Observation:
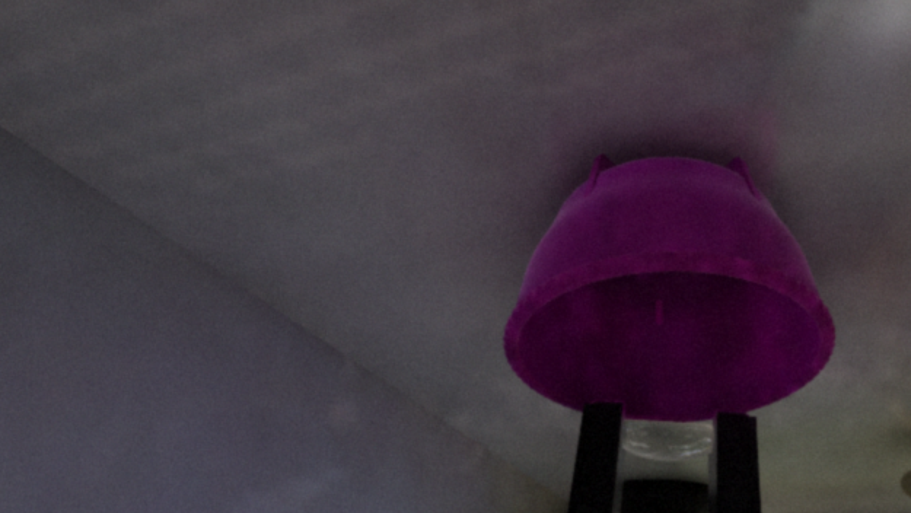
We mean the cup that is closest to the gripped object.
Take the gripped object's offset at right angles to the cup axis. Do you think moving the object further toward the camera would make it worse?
No

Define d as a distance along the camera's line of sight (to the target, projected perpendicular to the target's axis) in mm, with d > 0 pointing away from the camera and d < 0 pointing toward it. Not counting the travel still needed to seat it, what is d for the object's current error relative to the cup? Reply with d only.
15

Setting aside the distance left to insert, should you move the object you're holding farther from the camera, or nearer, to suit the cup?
Nearer

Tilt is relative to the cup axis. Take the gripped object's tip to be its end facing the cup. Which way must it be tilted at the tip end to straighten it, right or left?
left

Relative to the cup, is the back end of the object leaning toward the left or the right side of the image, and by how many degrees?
Toward the left side, 4.3 degrees

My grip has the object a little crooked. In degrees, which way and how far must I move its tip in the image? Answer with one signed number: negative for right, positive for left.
4.3°

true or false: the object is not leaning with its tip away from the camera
true
